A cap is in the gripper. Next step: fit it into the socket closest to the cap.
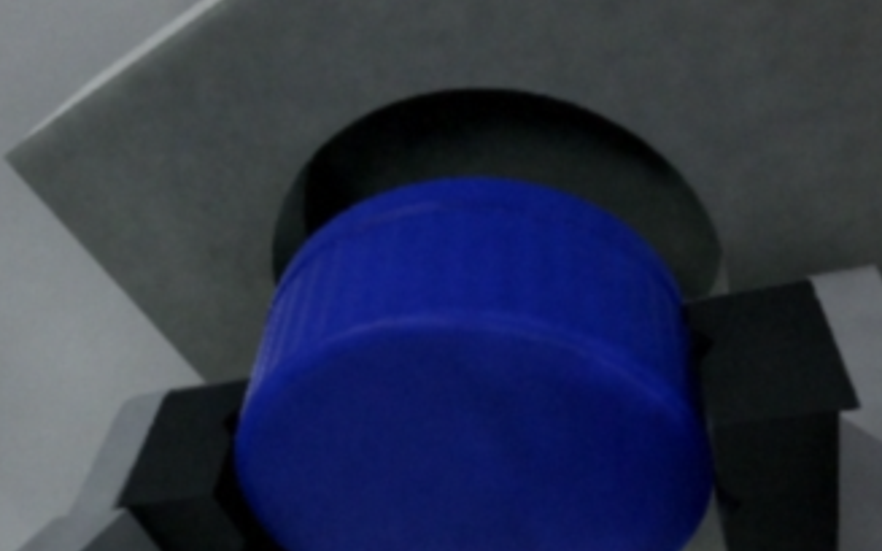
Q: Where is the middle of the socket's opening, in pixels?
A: [486, 305]
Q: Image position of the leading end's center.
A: [473, 356]
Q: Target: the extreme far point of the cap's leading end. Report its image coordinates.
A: [439, 484]
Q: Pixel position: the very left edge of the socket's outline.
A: [272, 250]
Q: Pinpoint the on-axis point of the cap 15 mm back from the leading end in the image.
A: [464, 473]
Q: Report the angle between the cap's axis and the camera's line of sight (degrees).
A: 42 degrees
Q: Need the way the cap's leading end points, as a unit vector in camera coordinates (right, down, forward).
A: [0.13, -0.69, 0.72]
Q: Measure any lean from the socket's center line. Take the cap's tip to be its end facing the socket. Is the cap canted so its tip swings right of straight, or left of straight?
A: Left
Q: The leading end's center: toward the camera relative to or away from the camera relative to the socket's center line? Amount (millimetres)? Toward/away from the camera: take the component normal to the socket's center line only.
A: away, 3 mm
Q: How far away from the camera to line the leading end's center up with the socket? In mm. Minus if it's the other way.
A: -3
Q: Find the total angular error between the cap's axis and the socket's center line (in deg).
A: 7 degrees
